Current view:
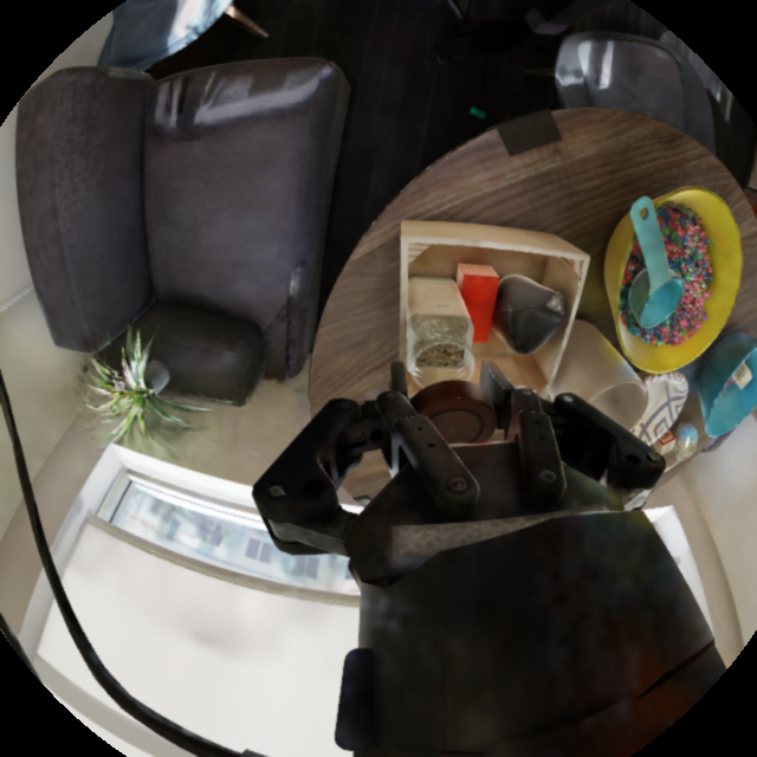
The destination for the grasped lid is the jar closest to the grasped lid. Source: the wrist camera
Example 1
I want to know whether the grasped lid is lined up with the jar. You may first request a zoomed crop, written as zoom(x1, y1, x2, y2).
zoom(370, 290, 550, 470)
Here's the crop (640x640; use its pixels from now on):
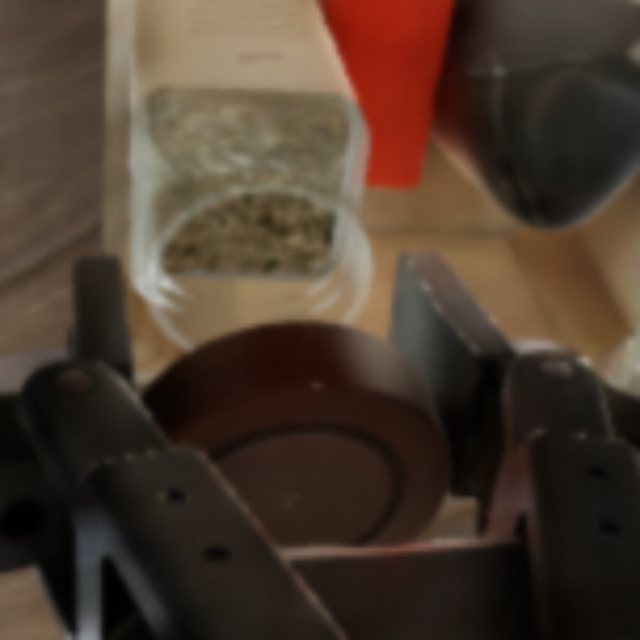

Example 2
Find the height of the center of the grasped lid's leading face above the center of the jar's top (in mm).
37.4 mm

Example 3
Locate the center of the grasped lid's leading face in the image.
(279, 438)

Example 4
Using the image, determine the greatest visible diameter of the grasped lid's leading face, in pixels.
312 px

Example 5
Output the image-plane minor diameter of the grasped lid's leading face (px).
209 px

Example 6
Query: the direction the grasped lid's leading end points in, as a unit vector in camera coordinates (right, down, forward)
[0.02, -0.65, 0.76]

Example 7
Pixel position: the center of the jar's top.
(259, 280)

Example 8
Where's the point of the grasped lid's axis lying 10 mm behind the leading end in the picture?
(289, 491)

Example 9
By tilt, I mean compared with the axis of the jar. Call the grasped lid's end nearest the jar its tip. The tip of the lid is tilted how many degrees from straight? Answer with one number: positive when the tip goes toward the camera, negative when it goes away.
+3°

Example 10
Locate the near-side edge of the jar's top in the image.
(242, 183)

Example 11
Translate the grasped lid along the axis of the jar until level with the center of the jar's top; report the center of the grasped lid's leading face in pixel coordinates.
(254, 280)

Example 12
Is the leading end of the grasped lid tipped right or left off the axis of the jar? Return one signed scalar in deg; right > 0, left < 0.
-2

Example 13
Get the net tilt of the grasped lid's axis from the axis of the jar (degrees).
3°
